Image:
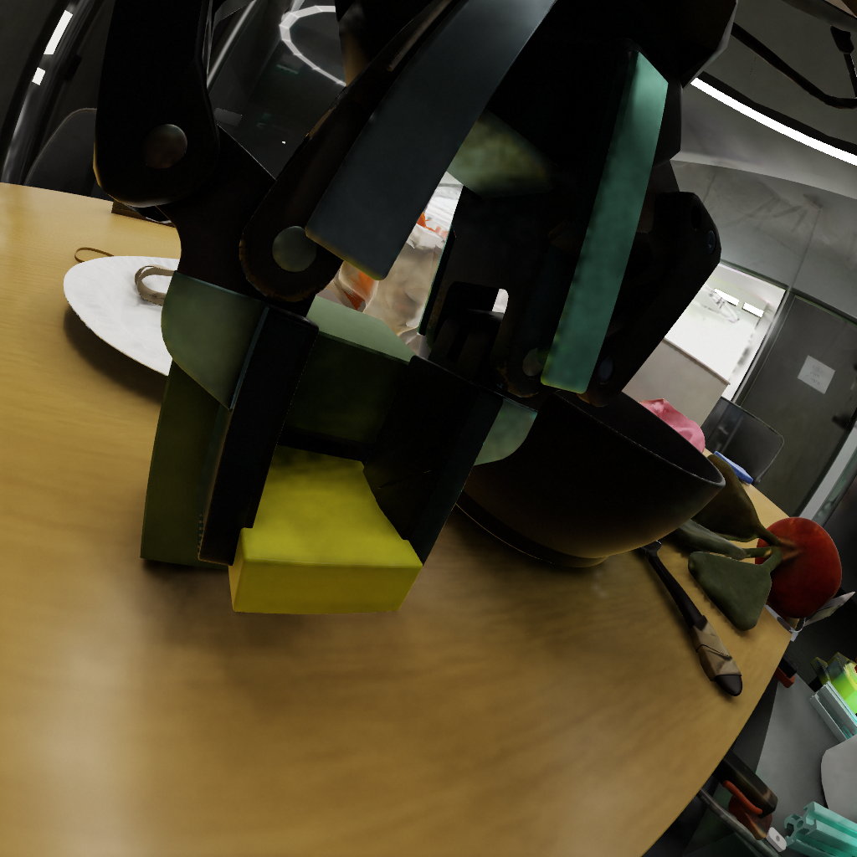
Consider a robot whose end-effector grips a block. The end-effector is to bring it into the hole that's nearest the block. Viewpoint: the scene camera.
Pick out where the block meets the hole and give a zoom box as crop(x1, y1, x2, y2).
crop(140, 300, 420, 580)
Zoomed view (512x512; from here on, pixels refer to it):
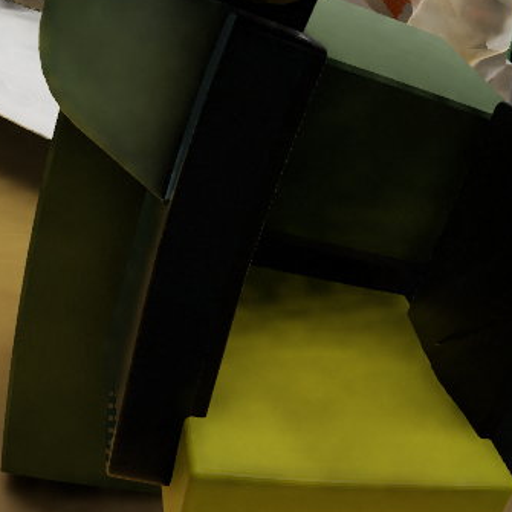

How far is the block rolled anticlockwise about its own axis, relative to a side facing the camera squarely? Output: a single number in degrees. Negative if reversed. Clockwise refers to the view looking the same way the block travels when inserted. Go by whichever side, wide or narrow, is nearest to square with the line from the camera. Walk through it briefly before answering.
Across its leading end, its midline runs from (162, 291) to (390, 332)
Square to the camera, that would run from (165, 347) to (396, 279)
So it's rolled about 31° clockwise
=> -31

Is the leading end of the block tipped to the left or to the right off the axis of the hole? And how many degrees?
left, 1 degree

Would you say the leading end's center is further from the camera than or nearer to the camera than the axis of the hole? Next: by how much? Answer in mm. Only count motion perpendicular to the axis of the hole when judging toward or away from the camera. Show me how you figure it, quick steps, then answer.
Leading end at (281, 313), hole at (274, 288)
Gap along the axis ≈ 5.4 mm
Pushed straight in, it lands at (274, 285)
Its miss has a component of 3.0 px nearer to the camera
Scale that way ≈ 6.83 px/mm
Offset = 3.0 / 6.83 = 0.4 mm
=> nearer, 0.4 mm

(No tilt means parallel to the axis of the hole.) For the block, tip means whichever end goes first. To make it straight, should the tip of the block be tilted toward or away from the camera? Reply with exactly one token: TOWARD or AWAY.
TOWARD

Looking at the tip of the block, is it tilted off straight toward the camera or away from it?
Away

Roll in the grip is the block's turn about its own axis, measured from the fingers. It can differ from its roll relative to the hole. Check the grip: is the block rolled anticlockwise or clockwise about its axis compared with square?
anticlockwise

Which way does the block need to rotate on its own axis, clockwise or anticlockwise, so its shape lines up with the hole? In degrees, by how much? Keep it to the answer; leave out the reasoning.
clockwise, 1 degree

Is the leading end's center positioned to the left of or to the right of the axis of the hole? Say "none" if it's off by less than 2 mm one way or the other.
none

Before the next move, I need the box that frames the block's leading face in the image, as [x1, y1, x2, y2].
[151, 246, 406, 369]

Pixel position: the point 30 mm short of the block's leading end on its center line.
(345, 509)

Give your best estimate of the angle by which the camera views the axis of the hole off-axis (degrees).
37 degrees

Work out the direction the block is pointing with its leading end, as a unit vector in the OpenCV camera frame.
[-0.42, -0.46, 0.78]

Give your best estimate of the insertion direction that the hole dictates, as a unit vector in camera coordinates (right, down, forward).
[-0.40, -0.52, 0.75]

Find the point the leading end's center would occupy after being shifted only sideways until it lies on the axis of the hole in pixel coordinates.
(282, 316)

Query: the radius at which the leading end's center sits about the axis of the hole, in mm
0.4 mm
